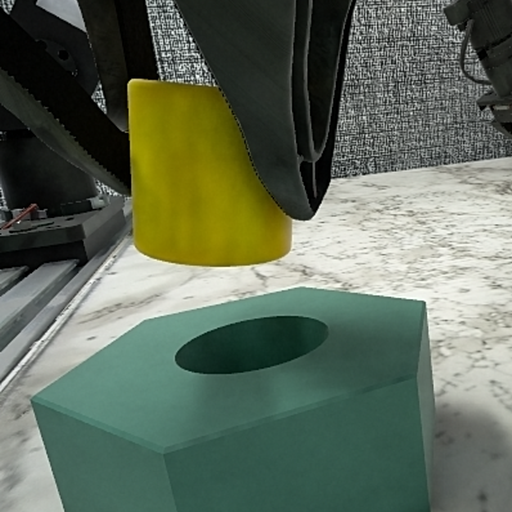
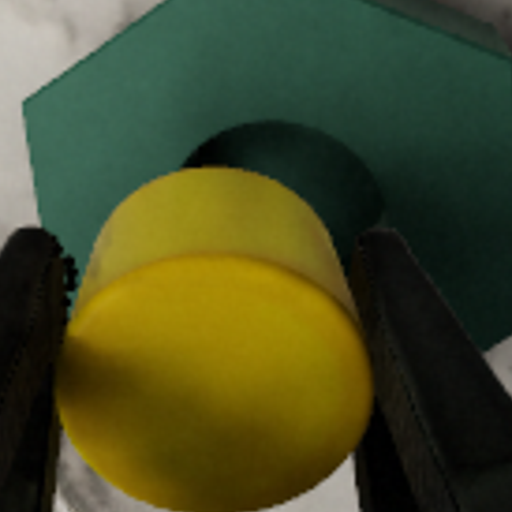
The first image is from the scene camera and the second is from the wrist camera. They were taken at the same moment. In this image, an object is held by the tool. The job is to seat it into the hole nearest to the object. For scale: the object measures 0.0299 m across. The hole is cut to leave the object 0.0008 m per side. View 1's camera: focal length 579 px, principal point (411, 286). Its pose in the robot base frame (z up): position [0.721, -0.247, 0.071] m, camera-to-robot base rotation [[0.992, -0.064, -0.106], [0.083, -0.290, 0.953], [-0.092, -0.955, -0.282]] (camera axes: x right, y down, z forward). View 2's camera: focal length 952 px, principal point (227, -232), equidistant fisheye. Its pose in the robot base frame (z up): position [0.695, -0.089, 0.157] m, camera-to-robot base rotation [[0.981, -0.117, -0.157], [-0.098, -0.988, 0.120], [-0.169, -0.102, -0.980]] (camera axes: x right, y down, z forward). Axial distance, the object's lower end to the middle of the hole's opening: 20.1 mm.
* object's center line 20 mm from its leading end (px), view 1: (216, 147)
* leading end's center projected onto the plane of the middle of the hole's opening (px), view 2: (240, 221)
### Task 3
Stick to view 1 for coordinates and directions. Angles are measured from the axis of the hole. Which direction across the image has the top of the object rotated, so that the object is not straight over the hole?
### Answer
Right
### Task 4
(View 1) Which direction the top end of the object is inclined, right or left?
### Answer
It is inclined to the right.
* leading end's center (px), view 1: (215, 248)
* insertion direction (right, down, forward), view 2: [0.17, 0.10, 0.98]
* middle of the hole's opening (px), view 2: (274, 225)
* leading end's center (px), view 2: (214, 277)
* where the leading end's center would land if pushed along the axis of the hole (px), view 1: (233, 341)
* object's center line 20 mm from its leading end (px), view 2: (214, 349)
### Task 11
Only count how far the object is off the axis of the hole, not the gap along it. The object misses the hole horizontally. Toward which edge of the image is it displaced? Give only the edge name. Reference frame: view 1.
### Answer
left
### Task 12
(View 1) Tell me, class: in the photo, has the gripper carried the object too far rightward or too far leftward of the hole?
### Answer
It has carried it too far leftward.
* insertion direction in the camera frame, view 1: [0.09, 0.95, 0.28]
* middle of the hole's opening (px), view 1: (254, 341)
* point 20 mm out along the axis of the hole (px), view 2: (254, 282)
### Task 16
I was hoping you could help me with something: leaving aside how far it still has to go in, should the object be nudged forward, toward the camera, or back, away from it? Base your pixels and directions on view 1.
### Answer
forward
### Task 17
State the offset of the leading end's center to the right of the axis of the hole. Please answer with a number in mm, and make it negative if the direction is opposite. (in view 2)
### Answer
-4.7
